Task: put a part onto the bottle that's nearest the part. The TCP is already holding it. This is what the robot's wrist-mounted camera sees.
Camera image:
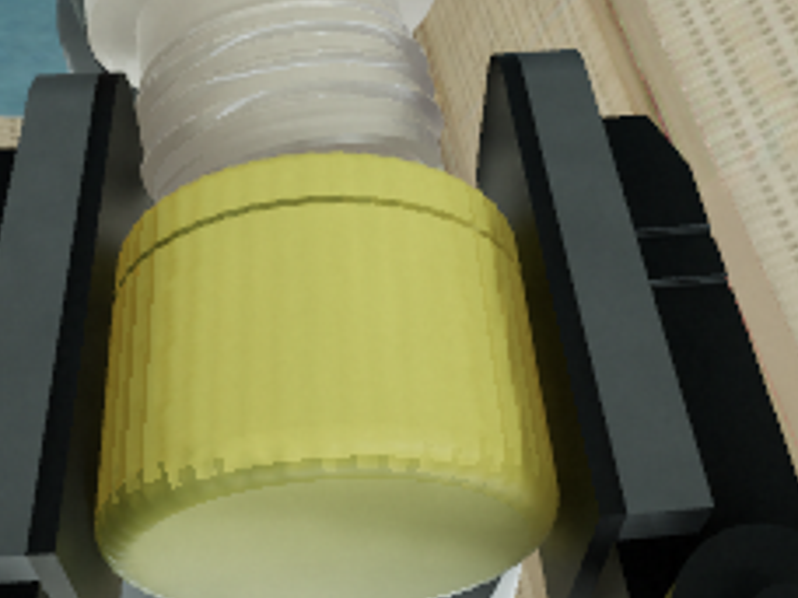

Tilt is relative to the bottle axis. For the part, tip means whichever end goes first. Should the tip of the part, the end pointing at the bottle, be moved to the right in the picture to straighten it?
No

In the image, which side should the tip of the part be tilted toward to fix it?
Left

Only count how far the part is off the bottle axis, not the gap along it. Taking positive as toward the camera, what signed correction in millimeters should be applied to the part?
-6 mm

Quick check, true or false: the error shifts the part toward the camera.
True

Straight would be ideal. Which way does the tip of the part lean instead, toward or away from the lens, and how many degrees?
Away from the lens, 12°

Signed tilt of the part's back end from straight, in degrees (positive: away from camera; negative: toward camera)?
-12°

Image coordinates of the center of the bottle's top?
[304, 200]

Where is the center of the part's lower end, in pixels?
[318, 262]

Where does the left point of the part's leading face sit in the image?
[122, 281]

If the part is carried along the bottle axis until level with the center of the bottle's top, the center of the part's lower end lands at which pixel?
[300, 174]
